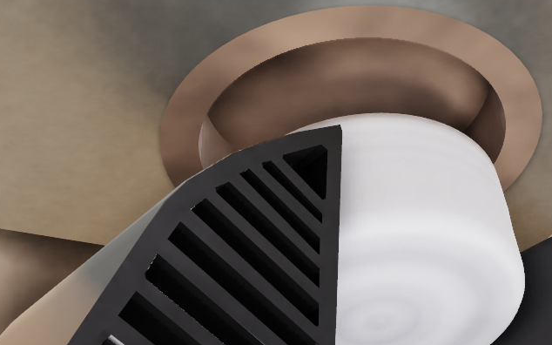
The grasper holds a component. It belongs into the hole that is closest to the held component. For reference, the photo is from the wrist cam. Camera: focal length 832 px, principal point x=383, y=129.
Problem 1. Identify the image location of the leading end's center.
x=359, y=215

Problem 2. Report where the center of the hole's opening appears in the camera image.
x=354, y=149

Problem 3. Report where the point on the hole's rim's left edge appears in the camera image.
x=201, y=165

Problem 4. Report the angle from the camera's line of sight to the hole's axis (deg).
51

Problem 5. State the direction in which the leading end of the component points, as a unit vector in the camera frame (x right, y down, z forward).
[-0.16, -0.70, 0.70]

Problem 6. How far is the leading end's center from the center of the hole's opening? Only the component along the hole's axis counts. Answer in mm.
3 mm

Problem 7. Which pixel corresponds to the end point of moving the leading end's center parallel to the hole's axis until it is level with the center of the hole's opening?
x=357, y=192

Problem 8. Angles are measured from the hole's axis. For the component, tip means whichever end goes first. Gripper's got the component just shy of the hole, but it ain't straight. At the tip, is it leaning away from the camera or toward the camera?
Away

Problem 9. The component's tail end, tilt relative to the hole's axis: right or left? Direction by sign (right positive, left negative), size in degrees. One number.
+3

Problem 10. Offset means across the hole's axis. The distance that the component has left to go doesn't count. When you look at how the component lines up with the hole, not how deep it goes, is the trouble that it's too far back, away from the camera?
Yes

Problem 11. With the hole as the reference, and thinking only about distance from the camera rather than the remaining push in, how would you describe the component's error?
Further from the camera than the target
